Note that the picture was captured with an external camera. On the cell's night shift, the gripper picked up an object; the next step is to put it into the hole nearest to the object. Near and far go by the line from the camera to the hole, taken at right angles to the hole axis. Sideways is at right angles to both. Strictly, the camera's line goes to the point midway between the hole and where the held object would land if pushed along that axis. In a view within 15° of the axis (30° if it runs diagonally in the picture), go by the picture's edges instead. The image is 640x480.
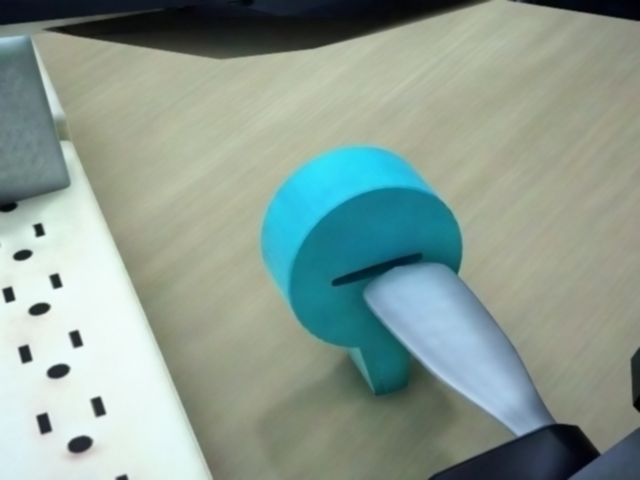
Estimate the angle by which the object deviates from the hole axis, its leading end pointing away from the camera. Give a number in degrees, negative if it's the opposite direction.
-3.1
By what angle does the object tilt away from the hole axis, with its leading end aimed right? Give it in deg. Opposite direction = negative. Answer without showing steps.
-0.9
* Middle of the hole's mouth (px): (377,269)
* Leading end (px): (396,269)
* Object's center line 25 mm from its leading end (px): (443,327)
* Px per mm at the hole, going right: 4.2
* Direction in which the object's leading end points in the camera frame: [-0.37, -0.50, 0.78]
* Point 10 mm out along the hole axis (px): (393,291)
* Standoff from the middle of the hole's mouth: 3 mm
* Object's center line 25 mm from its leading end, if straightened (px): (438,325)
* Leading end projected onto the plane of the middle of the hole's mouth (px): (391,263)
